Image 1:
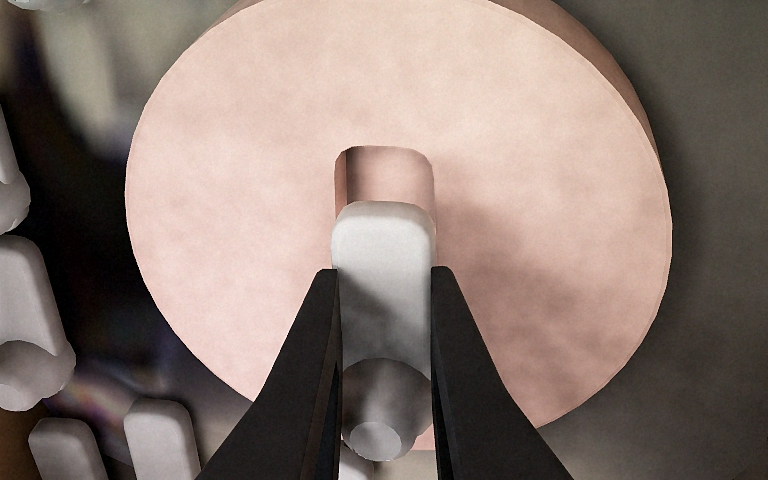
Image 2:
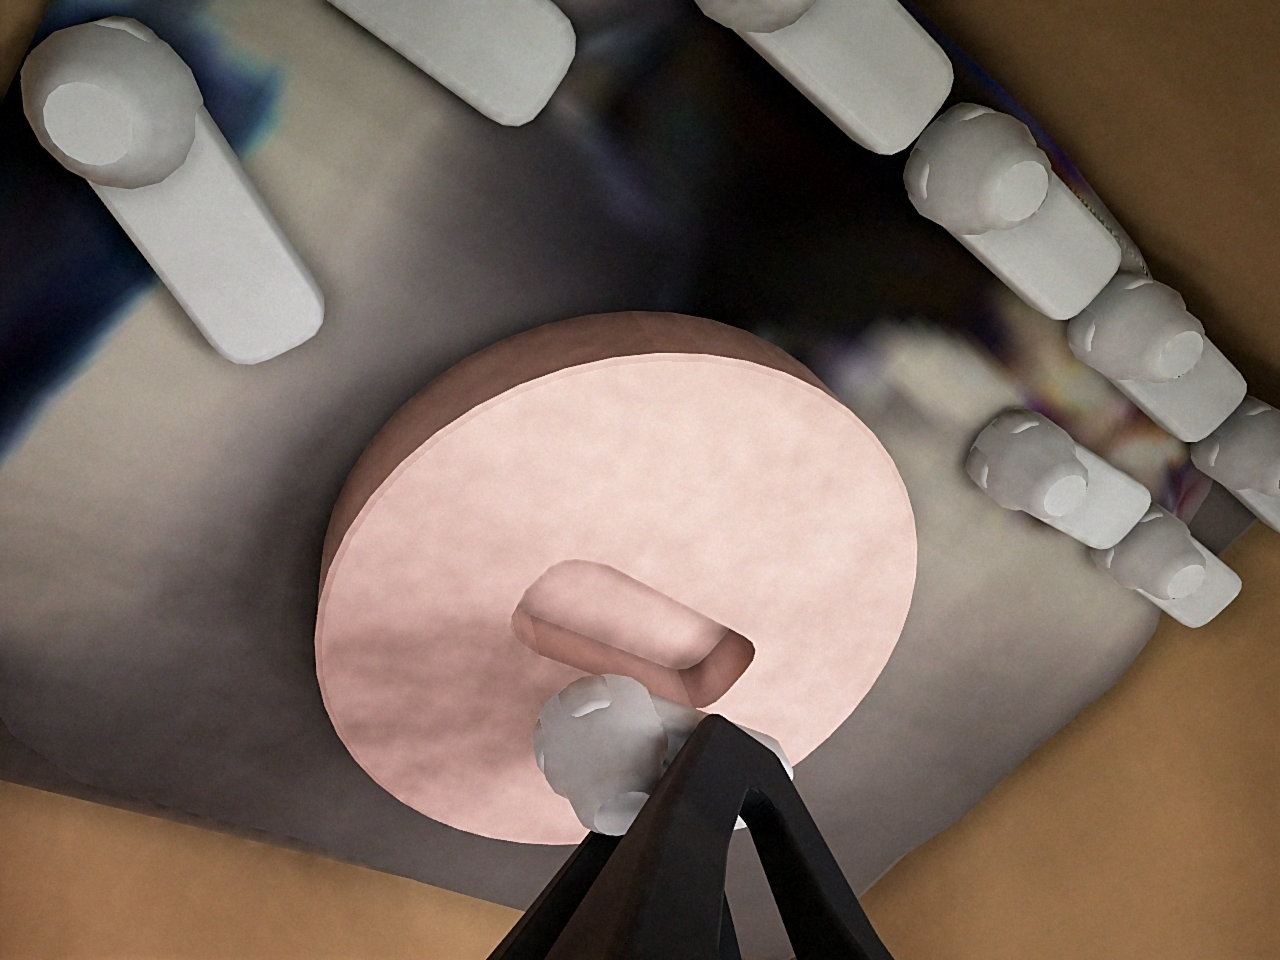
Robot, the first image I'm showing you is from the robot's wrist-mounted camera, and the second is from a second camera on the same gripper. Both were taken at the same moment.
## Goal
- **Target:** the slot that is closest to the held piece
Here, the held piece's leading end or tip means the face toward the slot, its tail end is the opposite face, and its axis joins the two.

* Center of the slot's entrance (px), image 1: (386, 255)
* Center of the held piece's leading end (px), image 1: (390, 311)
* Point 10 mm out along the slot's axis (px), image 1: (378, 284)
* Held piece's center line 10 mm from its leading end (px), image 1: (381, 344)
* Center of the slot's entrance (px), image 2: (638, 639)
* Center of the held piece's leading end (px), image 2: (660, 737)
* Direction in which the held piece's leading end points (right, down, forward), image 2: [-0.27, -0.51, 0.81]
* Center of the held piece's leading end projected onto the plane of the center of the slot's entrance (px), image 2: (631, 656)
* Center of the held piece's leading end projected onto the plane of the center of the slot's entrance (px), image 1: (405, 251)

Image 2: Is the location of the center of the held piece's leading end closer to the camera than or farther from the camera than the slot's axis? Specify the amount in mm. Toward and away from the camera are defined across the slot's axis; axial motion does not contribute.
3.4 mm farther

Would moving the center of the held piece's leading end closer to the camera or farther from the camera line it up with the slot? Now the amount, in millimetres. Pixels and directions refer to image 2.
3.4 mm closer

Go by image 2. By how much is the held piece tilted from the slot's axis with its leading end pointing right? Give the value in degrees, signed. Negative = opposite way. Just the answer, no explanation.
-1

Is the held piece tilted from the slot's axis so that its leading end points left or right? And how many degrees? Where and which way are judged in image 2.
1° left

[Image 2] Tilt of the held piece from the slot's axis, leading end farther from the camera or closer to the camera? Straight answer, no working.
Closer

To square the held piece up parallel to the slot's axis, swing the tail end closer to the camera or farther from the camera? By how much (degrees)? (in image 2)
2° closer
